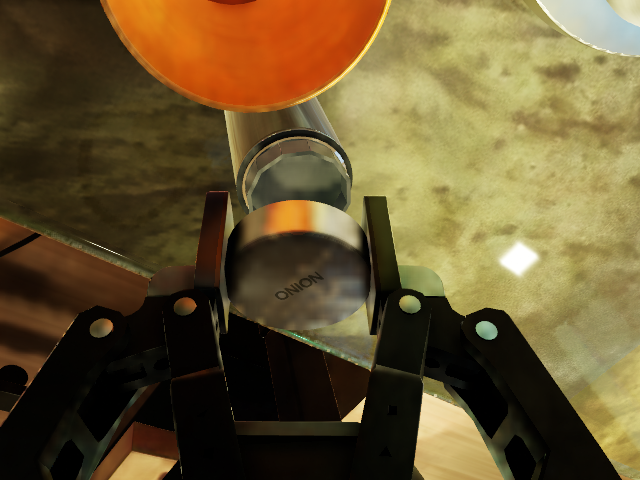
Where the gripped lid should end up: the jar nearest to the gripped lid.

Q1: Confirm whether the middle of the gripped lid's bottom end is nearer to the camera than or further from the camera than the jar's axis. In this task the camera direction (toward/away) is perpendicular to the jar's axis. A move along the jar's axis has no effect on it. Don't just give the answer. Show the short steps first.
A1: Leading end at (298, 254), jar at (300, 199)
Gap along the axis ≈ 32.1 mm
Pushed straight on, it lands at (283, 200)
Its miss has a component of 3.7 px nearer to the camera
Scale that way ≈ 2.41 px/mm
Offset = 3.7 / 2.41 = 1.5 mm
Answer: Nearer
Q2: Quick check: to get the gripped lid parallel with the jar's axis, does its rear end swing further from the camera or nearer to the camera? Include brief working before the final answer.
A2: Leading end at (298, 254)
10 mm back along its center line: (298, 279)
If it were straight, that would be at (304, 275)
The difference has a component of 2.5 px further from the camera
At about 2.63 px/mm, that's 2.5 / 2.63 = 1.0 mm
Its rear end leans asin(1.0 / 10) = 6° that way, so its leading end points nearer to the camera
Answer: Nearer
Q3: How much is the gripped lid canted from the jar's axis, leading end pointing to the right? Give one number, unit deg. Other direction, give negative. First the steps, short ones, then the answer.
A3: Leading end at (298, 254)
10 mm back along its center line: (298, 279)
If it were straight, that would be at (304, 275)
The difference has a component of 6.8 px to the left
At about 3.45 px/mm, that's 6.8 / 3.45 = 2.0 mm
Its rear end leans asin(2.0 / 10) = 12° that way, so its leading end points to the right
Answer: 12
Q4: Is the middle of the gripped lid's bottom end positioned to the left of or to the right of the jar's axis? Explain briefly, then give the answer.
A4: Leading end at (298, 254), jar at (300, 199)
Gap along the axis ≈ 32.1 mm
Pushed straight on, it lands at (283, 200)
Its miss has a component of 16.9 px to the left
Scale that way ≈ 2.85 px/mm
Offset = 16.9 / 2.85 = 5.9 mm
Answer: Left
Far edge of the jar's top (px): (312, 239)
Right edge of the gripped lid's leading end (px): (368, 243)
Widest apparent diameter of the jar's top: 106 px
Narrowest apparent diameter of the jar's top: 89 px
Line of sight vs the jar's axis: 33°
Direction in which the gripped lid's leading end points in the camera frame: [-0.03, -0.69, 0.72]
